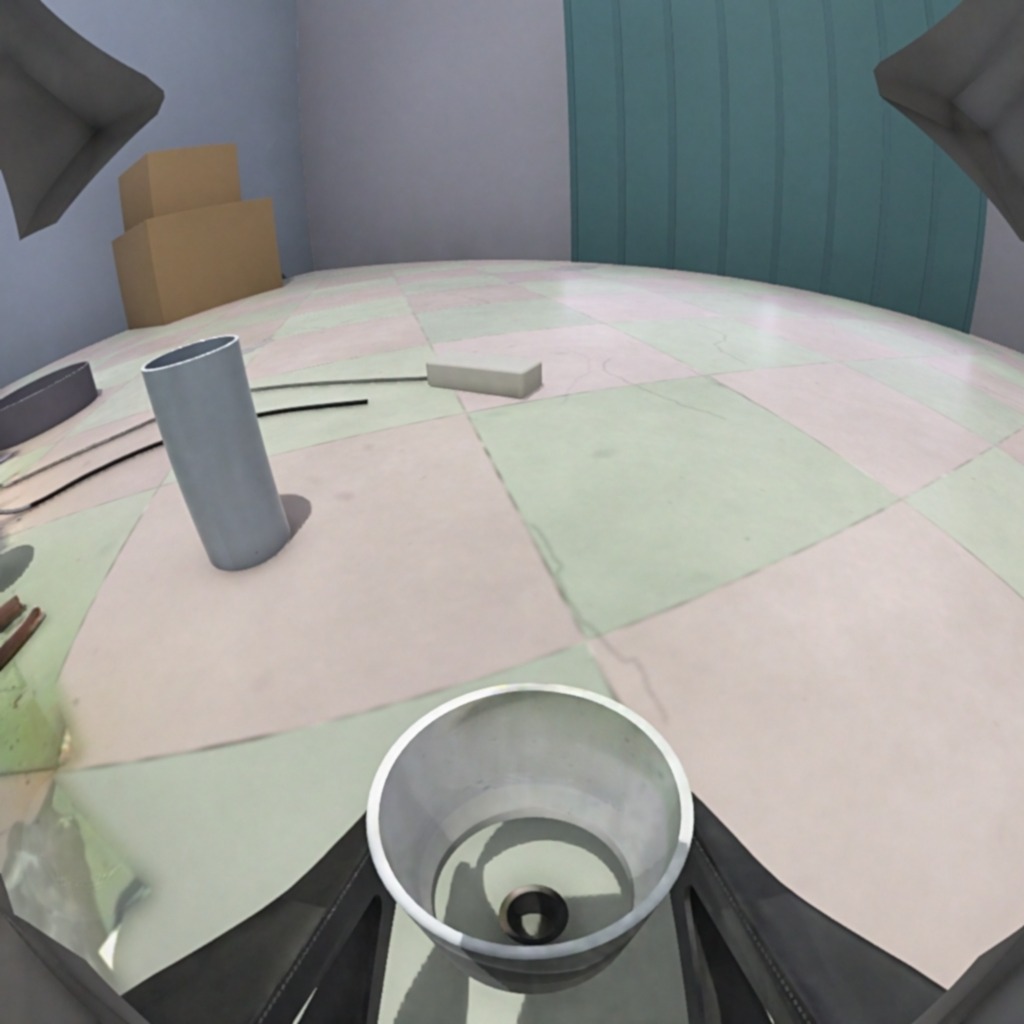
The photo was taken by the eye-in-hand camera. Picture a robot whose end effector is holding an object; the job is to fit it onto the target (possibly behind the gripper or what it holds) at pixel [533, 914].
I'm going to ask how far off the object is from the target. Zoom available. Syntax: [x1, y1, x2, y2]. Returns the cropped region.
[370, 734, 660, 1024]
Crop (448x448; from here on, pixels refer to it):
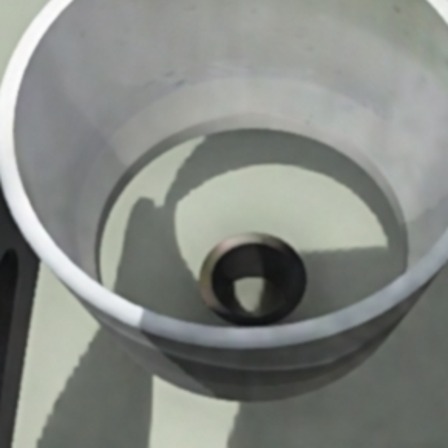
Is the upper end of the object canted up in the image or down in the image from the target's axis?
Up
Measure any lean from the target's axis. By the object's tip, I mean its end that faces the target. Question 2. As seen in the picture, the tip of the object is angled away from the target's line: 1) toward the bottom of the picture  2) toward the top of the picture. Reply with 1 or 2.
1
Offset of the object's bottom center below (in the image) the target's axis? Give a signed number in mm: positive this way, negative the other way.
-3.9
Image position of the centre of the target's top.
(252, 278)
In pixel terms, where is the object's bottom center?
(251, 253)
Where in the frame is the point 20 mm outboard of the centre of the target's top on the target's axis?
(252, 255)
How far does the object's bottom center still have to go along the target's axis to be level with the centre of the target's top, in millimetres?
Hard to tell when looking along the axis: roughly 0 to 9 mm. A look from the side would settle it.
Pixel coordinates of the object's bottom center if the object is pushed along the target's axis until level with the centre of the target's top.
(251, 258)
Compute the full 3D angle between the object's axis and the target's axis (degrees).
4 degrees
